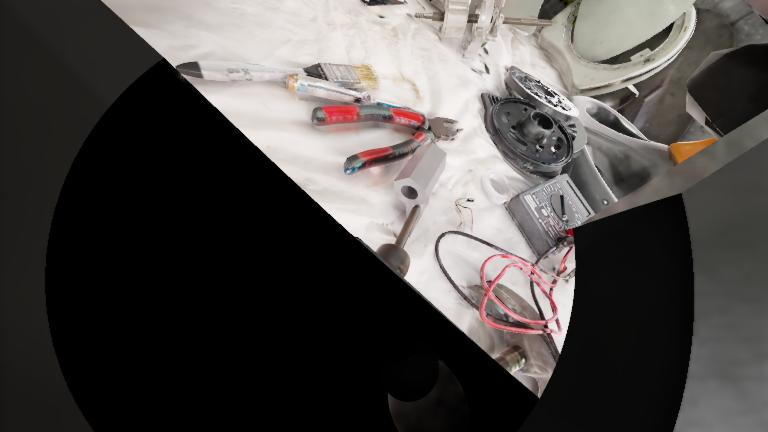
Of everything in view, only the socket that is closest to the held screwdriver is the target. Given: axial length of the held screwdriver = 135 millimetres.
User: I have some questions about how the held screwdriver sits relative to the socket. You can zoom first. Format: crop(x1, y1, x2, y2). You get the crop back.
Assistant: crop(350, 150, 450, 250)
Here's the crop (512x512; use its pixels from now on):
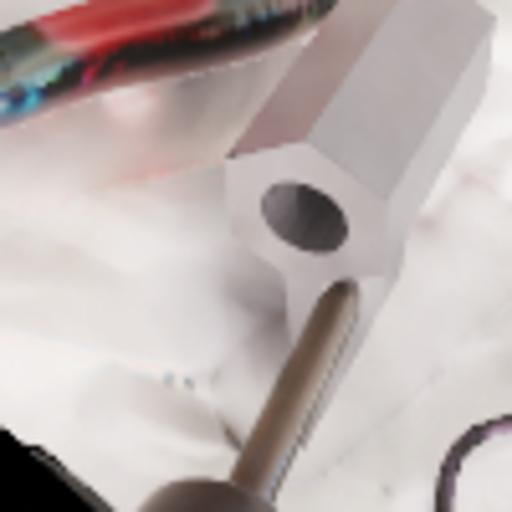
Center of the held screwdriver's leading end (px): (351, 282)
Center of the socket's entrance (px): (304, 218)
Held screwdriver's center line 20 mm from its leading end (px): (305, 370)
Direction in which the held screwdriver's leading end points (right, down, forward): [0.38, -0.58, 0.73]
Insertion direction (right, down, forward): [0.44, -0.66, 0.60]
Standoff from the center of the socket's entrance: 1.6 mm
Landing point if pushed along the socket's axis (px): (355, 274)
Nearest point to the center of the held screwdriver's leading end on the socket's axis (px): (299, 225)
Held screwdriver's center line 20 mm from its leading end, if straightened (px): (292, 383)
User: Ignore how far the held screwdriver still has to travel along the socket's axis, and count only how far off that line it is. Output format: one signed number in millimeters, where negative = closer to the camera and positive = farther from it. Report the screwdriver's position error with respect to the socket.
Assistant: 4.2
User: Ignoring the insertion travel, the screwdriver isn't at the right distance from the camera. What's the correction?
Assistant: Bring it closer to the camera.
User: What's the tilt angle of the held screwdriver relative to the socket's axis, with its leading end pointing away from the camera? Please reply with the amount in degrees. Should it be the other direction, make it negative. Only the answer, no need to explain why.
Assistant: 9
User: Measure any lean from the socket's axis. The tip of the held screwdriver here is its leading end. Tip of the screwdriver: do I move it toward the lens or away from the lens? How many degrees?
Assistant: Toward the lens, 9°
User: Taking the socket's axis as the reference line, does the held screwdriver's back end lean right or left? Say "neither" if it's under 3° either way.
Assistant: neither
